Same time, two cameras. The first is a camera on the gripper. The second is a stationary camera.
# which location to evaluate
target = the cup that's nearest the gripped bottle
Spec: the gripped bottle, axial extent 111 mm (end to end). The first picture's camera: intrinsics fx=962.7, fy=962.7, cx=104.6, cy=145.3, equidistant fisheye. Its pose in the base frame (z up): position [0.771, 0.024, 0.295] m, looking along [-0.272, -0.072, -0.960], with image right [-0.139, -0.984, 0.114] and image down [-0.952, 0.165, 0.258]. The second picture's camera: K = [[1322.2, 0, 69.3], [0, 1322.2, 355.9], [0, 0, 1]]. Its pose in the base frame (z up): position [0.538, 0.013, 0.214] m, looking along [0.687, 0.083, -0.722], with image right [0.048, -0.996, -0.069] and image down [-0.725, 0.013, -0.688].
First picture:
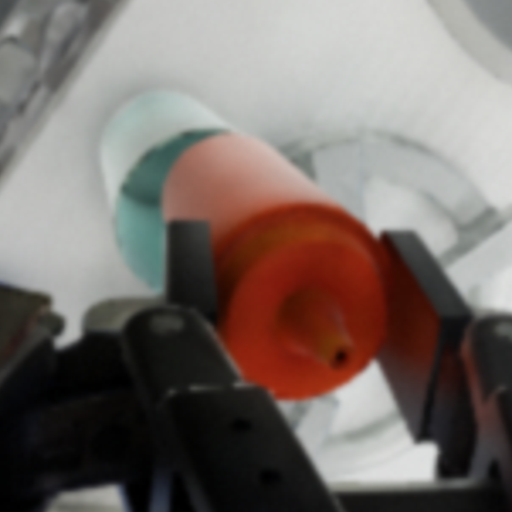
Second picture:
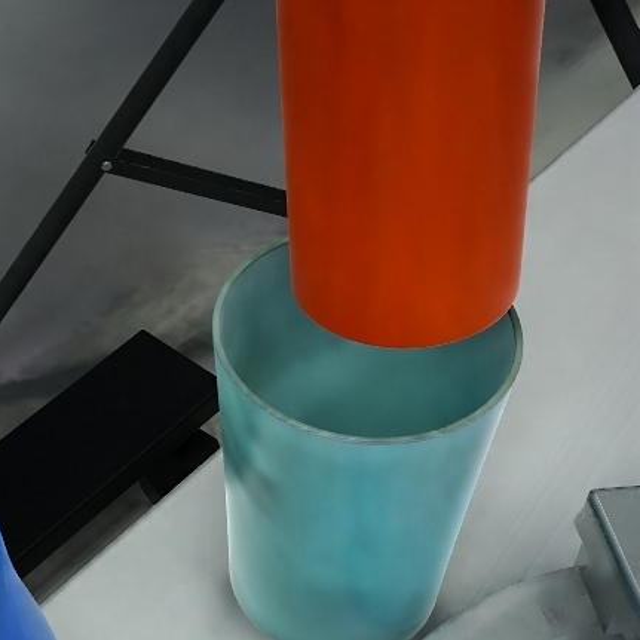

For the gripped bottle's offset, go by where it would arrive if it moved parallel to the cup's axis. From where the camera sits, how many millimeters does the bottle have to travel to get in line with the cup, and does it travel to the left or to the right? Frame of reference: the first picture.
5.1 mm, to the left
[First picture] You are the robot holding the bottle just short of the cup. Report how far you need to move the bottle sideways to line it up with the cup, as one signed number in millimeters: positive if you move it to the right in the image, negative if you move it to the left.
-5.1 mm
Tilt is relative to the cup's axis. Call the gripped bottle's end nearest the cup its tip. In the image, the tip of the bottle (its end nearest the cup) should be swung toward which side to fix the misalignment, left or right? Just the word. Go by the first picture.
left
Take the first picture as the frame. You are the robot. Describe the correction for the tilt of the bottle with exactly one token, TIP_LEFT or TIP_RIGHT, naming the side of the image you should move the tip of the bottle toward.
TIP_LEFT
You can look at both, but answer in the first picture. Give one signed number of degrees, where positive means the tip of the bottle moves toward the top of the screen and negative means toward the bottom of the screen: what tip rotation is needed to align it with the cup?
6
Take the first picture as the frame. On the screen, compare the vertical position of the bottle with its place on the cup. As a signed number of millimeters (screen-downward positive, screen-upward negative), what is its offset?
-5.9 mm
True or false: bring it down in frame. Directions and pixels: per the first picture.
True
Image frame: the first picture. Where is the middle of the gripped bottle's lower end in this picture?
(229, 200)
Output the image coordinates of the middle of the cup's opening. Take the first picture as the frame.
(204, 217)
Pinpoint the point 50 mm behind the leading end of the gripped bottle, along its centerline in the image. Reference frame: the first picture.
(263, 252)
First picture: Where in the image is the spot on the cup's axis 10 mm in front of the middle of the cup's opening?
(213, 230)
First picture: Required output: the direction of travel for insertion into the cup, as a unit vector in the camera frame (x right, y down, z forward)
[-0.11, -0.26, 0.96]
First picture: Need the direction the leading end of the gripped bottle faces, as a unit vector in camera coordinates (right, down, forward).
[-0.02, -0.16, 0.99]
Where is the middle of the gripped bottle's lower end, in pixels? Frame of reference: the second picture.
(403, 281)
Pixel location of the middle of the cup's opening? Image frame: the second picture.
(365, 325)
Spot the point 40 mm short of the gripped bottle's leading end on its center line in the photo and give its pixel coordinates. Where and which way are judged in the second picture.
(407, 44)
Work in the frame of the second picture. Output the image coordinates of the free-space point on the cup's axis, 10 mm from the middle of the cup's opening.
(371, 278)
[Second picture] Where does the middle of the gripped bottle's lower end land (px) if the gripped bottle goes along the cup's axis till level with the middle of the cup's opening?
(400, 301)
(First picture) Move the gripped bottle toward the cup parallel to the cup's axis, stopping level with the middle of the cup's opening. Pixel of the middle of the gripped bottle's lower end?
(225, 194)
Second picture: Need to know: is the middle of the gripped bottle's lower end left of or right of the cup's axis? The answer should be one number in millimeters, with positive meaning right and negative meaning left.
+4.7
